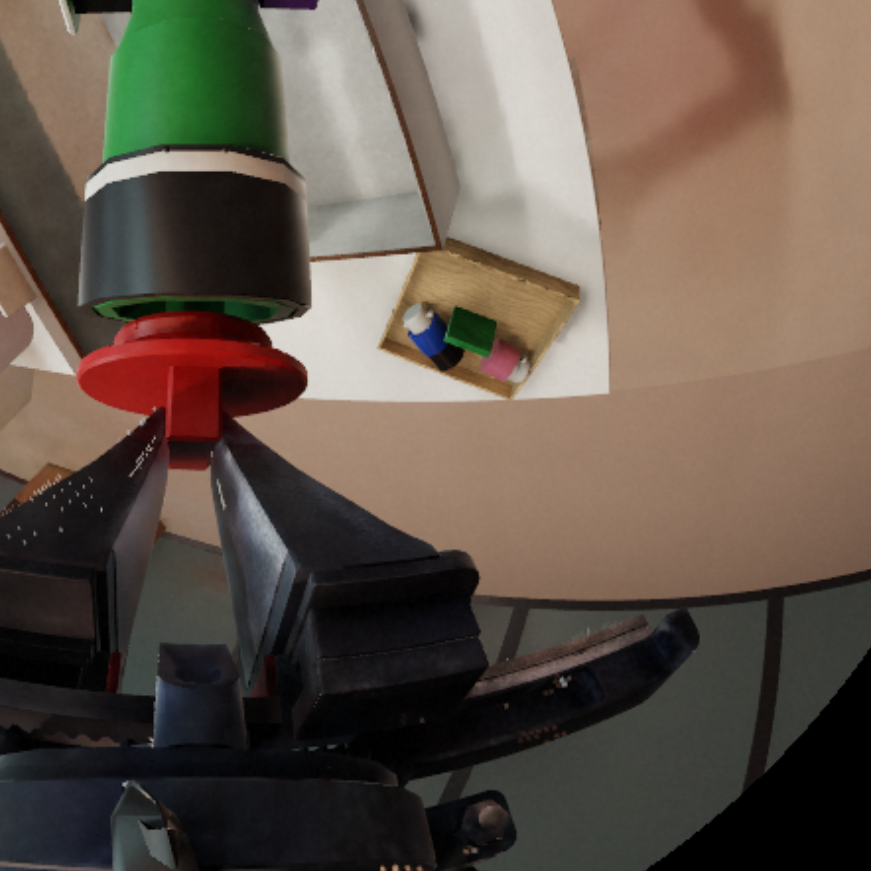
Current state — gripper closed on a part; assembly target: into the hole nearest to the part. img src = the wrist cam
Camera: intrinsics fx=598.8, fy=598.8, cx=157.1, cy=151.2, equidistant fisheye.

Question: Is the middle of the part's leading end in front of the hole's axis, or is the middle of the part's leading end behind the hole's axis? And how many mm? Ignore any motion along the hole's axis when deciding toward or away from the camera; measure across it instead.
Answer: Can't tell exactly from this view: probably between 13.0 mm in front and 3.0 mm behind. A closer look or another angle would help.
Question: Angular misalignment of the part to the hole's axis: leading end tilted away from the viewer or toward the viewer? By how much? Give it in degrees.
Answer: away, 16°
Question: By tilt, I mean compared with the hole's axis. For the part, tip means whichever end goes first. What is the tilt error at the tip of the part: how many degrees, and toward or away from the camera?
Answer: 16° away from the camera
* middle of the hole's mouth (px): [194, 314]
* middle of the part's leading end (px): [193, 341]
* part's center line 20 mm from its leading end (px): [191, 415]
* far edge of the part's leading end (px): [192, 367]
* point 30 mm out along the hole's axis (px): [192, 426]
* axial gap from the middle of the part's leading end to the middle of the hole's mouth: 7.6 mm
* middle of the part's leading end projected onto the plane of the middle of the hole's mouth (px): [193, 313]
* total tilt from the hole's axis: 16°
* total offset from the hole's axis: 1.9 mm
